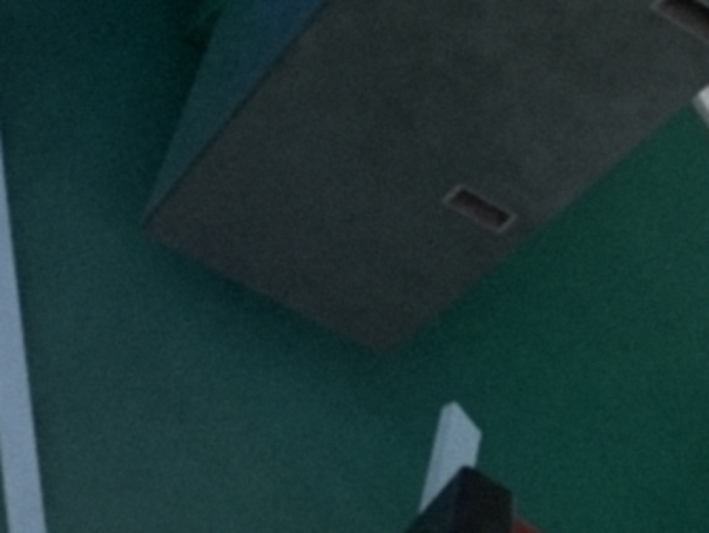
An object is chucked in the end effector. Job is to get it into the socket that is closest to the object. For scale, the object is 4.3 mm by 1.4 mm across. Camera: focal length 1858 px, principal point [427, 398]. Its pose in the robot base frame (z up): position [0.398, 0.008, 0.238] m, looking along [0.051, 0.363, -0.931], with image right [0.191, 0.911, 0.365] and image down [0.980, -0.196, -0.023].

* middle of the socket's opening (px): [479, 209]
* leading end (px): [461, 420]
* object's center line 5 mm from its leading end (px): [454, 455]
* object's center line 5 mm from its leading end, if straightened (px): [450, 465]
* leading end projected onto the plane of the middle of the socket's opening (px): [512, 214]
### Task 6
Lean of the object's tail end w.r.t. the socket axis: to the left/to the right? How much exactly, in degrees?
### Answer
1 deg right
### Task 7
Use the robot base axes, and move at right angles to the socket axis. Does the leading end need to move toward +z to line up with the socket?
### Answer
no
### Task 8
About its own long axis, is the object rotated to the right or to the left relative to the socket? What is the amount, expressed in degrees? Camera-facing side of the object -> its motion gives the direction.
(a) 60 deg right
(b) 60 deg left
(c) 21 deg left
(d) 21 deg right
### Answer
d
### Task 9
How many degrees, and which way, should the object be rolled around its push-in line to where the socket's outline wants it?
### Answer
21° counterclockwise.
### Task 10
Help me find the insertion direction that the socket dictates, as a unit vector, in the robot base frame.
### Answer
[-0.73, 0.55, -0.40]
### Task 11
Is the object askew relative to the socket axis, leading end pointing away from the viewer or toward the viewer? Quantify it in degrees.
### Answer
17 deg away
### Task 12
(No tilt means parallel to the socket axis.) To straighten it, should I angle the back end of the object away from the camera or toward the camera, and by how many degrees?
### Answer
Away from the camera, 17 degrees
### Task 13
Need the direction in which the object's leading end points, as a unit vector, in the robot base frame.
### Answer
[-0.56, 0.54, -0.63]
